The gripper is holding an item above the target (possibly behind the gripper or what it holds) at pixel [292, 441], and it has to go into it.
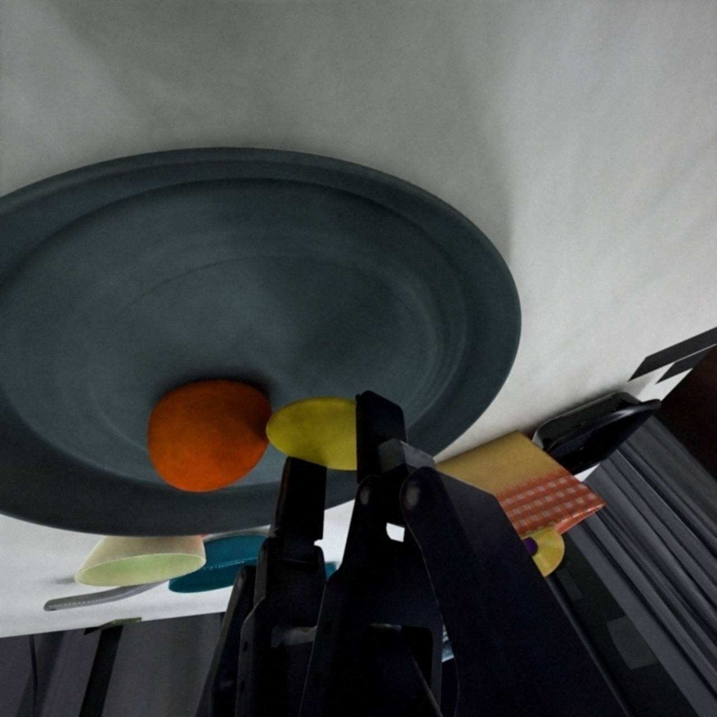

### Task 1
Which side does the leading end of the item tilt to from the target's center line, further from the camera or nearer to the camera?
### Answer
Further
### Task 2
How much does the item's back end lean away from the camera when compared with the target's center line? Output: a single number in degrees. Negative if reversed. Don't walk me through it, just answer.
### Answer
-2
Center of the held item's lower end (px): (341, 435)
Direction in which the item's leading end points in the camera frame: [-0.02, -0.71, 0.70]
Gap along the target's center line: 10 mm
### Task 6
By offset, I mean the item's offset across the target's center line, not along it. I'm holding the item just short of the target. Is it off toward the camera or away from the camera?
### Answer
It's off toward the camera.
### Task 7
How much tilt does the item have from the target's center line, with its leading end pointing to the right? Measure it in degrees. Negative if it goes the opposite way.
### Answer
15
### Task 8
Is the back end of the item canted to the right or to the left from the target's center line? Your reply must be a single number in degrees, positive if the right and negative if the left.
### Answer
-15
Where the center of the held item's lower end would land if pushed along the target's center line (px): (336, 417)
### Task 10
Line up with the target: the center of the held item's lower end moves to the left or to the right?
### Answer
Left
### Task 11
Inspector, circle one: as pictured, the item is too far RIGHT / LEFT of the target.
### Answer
Right
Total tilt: 15°
